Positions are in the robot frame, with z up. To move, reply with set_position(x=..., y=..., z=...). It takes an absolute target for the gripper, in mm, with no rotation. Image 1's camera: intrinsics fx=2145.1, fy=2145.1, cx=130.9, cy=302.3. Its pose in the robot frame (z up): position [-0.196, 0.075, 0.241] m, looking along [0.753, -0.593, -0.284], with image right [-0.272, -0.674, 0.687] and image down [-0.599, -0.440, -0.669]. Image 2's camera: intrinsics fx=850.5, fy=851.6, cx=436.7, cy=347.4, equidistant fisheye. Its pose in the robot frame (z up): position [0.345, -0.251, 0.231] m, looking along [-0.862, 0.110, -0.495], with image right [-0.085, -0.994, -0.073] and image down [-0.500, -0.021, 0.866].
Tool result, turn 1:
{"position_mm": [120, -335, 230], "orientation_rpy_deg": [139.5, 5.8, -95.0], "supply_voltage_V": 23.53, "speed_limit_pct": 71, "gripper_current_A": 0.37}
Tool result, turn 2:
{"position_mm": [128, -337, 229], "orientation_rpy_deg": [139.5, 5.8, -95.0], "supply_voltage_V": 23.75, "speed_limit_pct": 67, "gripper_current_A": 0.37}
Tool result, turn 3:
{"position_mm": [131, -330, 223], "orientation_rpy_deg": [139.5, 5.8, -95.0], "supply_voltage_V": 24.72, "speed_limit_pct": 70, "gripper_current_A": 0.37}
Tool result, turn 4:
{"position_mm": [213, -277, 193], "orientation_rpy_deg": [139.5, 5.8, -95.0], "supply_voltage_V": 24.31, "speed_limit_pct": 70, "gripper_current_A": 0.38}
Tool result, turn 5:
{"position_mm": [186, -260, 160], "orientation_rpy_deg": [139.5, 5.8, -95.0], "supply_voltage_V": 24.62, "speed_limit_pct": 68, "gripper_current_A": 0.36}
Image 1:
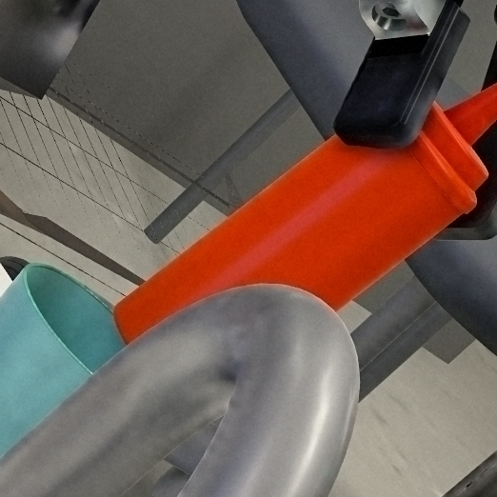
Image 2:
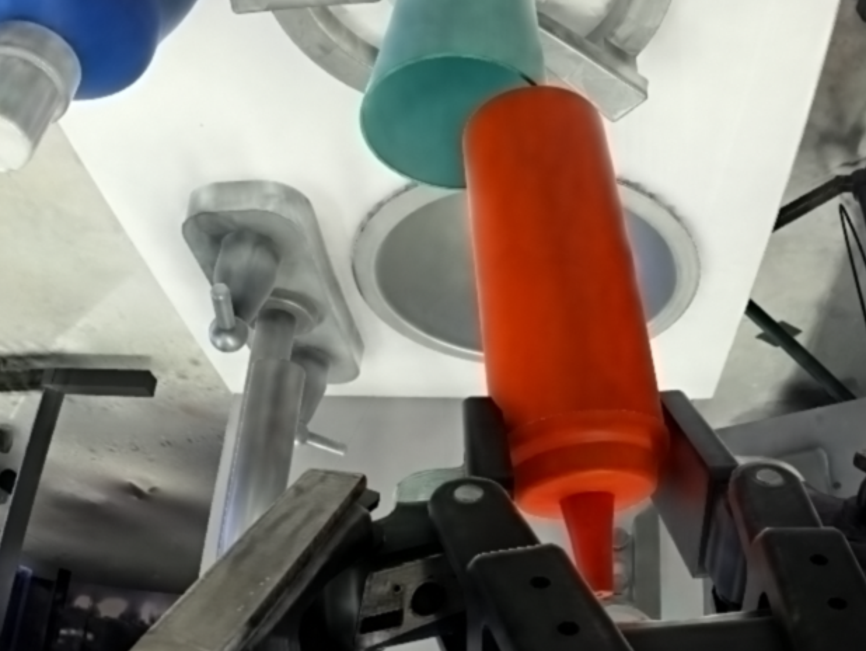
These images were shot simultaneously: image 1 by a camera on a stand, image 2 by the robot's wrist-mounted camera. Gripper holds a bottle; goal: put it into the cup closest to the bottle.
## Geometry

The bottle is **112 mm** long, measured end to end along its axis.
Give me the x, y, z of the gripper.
[186, -260, 160]
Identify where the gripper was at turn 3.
[131, -330, 223]
